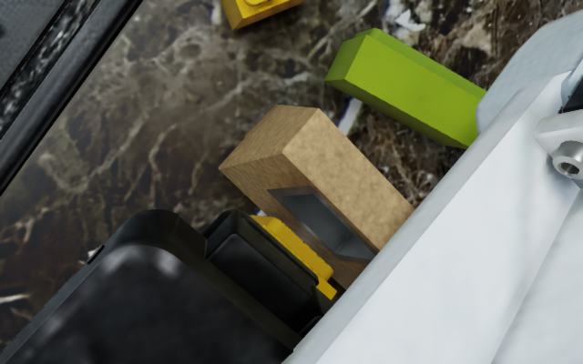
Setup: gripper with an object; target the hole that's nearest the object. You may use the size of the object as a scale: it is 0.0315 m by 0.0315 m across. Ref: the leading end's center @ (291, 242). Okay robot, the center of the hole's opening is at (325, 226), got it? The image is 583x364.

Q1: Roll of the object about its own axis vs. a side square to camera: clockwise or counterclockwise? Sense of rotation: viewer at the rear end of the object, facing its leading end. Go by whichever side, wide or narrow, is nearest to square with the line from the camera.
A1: clockwise
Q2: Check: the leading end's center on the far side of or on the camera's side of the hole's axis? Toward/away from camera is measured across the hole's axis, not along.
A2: camera's side
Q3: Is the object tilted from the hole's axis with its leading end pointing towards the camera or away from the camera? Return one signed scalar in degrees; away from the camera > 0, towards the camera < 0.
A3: -1
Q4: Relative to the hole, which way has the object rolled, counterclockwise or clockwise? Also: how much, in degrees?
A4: clockwise, 1 deg
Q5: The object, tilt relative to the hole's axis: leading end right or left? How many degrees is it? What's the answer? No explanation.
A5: left, 1 deg
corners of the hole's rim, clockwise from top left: (276, 196), (313, 194), (381, 261), (336, 254)
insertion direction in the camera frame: [0.62, -0.73, 0.29]
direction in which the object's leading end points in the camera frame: [0.61, -0.74, 0.28]
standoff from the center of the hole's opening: 14 mm
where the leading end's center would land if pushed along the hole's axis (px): (318, 208)
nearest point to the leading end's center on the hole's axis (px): (300, 258)
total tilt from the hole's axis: 1 deg
